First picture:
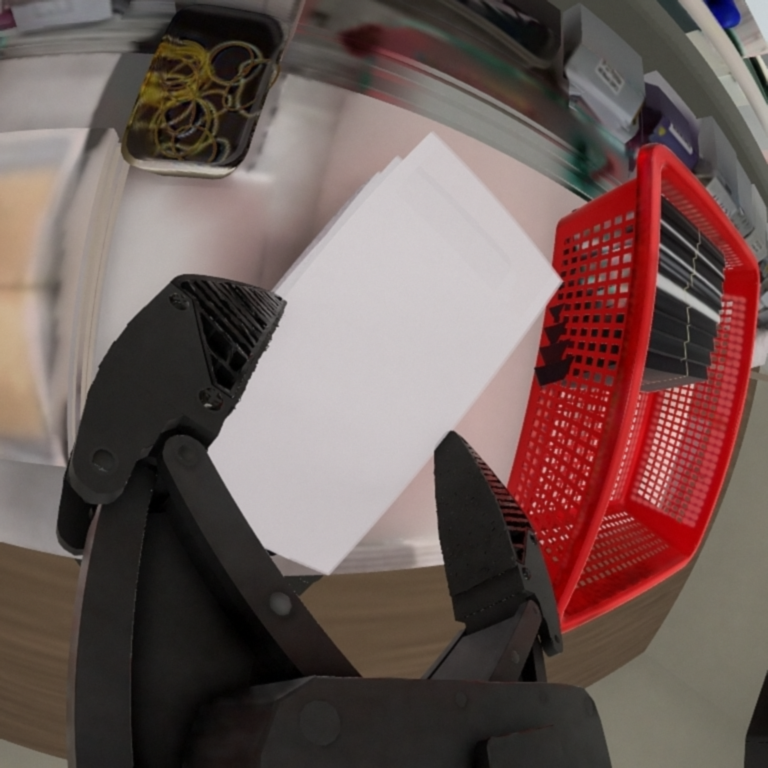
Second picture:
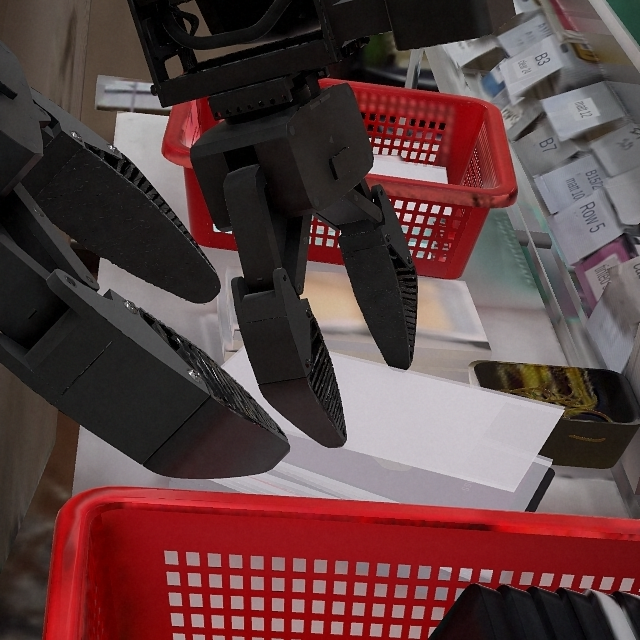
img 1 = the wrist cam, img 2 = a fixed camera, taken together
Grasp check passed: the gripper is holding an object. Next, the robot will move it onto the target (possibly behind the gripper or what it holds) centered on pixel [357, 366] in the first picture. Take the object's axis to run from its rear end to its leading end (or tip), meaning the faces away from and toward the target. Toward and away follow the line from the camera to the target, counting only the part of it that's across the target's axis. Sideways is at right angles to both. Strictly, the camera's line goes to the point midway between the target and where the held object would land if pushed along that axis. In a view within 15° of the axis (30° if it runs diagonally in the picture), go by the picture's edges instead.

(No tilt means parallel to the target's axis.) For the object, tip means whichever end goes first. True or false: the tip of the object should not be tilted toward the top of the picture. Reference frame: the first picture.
True
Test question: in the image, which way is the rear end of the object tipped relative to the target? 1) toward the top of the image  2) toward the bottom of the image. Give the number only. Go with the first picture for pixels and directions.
2
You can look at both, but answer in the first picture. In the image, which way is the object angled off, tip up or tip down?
Tip up
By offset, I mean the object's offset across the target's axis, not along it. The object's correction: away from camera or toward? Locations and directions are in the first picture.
Away from the camera.
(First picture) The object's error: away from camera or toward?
Toward the camera.
